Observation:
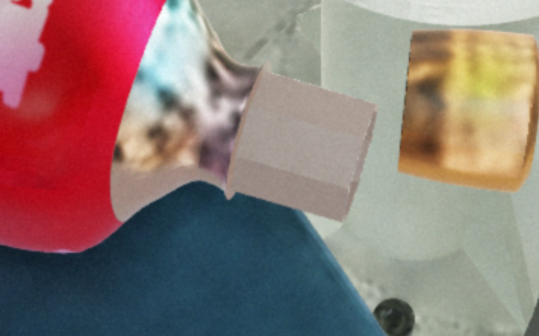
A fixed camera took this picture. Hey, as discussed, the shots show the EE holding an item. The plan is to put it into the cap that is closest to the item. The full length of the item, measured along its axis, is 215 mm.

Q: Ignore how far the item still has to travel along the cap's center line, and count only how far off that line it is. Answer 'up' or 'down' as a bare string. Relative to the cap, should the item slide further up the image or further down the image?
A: up

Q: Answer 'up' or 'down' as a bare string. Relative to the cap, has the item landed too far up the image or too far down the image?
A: down

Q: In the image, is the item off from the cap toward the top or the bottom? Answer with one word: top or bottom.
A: bottom

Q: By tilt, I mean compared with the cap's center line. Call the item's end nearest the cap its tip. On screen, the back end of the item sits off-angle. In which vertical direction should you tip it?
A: Down

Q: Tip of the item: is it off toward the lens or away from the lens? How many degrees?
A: Toward the lens, 4°

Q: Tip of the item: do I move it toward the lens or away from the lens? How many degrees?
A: Away from the lens, 4°

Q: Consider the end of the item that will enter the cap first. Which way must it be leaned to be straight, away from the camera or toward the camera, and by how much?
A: Away from the camera, 4°
